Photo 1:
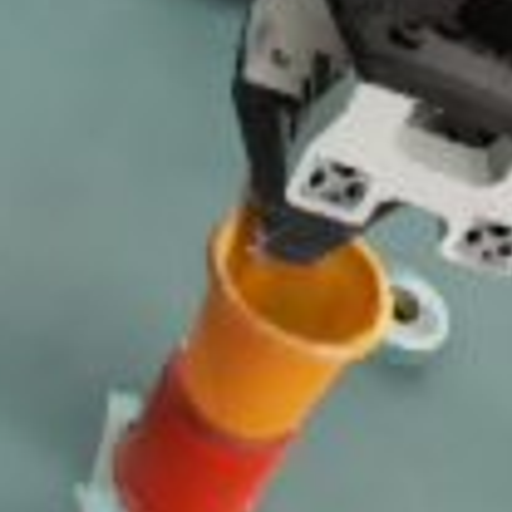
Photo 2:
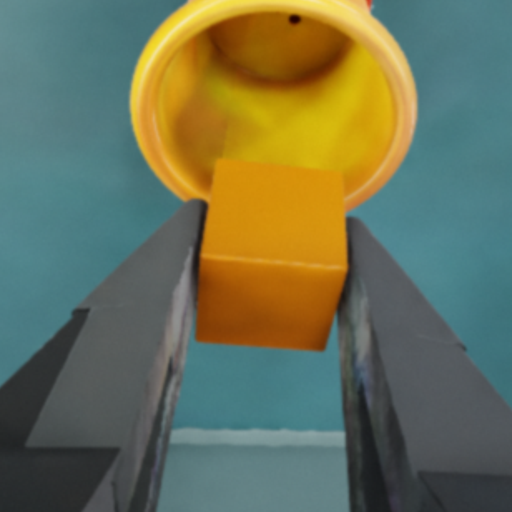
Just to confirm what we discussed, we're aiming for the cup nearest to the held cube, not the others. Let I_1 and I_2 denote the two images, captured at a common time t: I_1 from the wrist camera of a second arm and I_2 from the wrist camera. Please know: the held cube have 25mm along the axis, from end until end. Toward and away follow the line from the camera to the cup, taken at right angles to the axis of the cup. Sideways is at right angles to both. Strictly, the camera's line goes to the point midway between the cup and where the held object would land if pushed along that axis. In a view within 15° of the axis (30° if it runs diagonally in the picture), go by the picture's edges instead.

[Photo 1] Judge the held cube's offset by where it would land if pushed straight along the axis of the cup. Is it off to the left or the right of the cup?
left

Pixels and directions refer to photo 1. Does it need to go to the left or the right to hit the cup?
right

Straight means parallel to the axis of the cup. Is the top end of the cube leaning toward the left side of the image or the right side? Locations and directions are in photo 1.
Left side
